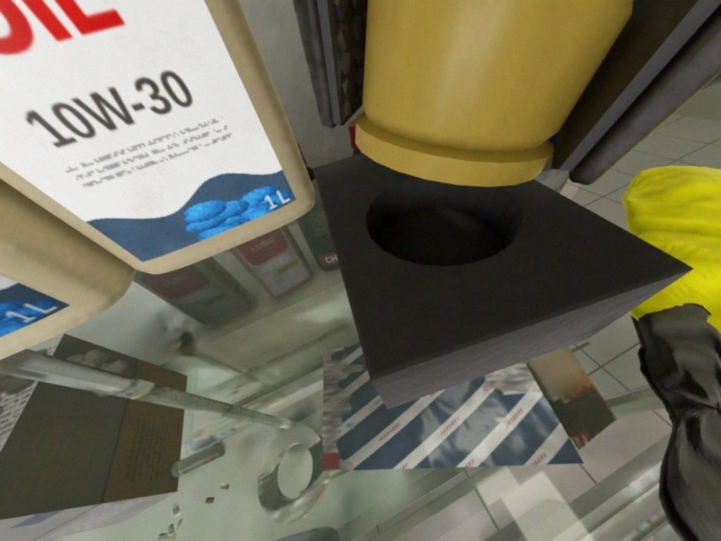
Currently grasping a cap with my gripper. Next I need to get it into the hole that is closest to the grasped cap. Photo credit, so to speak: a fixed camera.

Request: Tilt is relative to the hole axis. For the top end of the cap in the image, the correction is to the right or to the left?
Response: left

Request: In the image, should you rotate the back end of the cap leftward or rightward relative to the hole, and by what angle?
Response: Leftward, 13°

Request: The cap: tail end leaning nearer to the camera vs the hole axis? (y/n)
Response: no

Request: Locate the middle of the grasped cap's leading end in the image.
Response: (442, 145)

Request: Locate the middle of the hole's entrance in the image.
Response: (437, 210)

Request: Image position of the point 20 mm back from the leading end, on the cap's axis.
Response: (477, 31)

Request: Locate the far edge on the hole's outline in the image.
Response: (440, 173)

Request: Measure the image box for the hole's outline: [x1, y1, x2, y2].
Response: [365, 173, 523, 266]

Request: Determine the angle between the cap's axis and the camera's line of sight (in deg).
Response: 75°

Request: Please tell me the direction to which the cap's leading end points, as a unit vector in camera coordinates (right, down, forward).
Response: [-0.06, 0.68, 0.73]

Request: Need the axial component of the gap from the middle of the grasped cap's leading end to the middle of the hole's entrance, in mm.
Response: 20 mm

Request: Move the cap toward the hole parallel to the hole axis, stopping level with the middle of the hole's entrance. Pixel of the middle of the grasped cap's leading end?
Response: (436, 210)

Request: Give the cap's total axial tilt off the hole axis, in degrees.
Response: 14°
